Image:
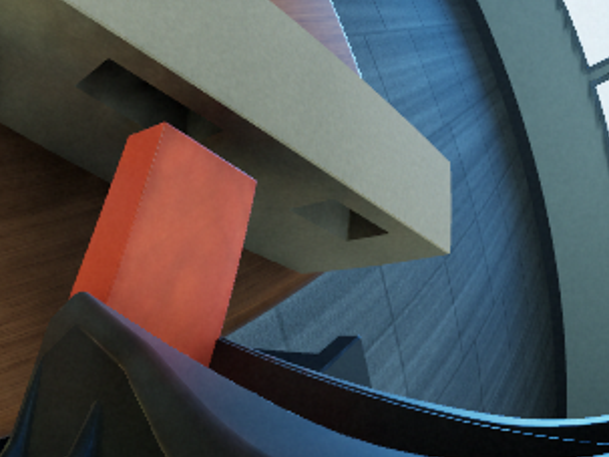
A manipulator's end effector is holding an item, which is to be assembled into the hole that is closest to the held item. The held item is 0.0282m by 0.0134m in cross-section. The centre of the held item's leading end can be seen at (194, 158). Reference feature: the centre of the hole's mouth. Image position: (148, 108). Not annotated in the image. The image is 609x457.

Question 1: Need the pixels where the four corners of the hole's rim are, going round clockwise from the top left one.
(74, 86), (108, 57), (224, 130), (179, 148)
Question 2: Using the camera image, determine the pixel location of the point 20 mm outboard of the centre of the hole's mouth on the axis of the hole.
(122, 184)
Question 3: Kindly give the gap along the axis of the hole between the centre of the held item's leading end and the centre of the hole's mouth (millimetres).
10 mm
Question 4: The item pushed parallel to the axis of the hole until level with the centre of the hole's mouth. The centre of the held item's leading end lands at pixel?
(204, 122)
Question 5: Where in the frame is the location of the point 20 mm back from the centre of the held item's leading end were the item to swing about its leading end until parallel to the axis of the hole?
(170, 243)
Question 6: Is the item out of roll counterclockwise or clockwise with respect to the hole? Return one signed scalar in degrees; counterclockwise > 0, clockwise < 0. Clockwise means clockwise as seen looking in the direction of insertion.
-4
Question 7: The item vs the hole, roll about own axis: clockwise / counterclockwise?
clockwise
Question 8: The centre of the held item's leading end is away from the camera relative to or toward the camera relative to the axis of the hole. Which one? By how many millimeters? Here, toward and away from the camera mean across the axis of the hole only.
toward, 1 mm
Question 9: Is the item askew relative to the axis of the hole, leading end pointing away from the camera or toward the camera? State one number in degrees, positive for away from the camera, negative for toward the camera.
0
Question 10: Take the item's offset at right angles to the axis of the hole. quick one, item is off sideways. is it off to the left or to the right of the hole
to the right
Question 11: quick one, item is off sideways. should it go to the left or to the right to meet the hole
to the left
